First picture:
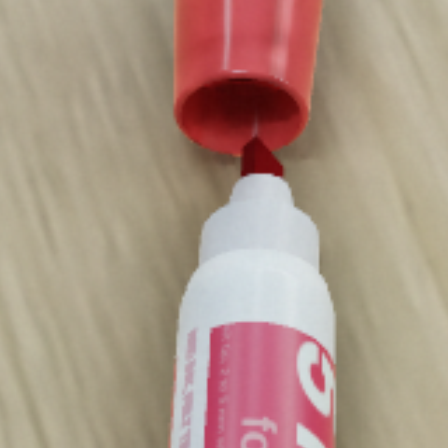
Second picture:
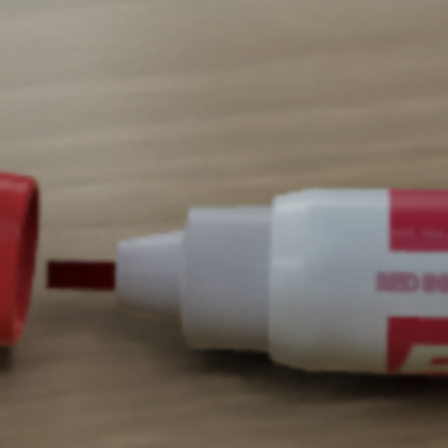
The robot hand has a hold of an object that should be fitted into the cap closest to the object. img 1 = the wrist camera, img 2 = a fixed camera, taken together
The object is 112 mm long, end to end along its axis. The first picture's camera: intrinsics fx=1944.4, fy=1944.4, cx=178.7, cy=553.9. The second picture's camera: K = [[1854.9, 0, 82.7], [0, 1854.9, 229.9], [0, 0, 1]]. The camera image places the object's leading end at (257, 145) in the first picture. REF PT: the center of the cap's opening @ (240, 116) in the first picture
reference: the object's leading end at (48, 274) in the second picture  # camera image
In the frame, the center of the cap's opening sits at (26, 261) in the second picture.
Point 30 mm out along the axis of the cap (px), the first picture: (225, 349)
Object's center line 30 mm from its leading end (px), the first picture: (248, 361)
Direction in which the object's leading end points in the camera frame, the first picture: [0.05, -0.86, 0.51]
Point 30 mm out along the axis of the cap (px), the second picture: (359, 299)
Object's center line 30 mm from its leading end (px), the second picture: (378, 281)
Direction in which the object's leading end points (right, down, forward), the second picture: [-0.99, -0.02, 0.14]
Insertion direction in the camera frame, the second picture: [-0.99, -0.11, 0.09]
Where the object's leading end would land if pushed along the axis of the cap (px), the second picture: (29, 272)
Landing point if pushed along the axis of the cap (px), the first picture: (258, 132)

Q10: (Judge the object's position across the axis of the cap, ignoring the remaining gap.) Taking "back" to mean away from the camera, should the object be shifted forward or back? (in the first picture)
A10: forward

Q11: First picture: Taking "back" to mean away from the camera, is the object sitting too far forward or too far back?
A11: too far back

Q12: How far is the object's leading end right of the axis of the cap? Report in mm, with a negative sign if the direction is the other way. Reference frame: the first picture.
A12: 2.1

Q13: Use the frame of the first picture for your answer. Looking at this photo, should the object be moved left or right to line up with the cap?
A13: It should be moved left.

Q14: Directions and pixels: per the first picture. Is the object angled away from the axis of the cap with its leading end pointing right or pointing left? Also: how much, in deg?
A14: Left, 1°

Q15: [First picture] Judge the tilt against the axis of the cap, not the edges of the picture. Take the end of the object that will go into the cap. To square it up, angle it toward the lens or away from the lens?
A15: Toward the lens

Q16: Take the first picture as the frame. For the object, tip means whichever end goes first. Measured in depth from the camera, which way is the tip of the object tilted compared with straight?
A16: Away from the camera
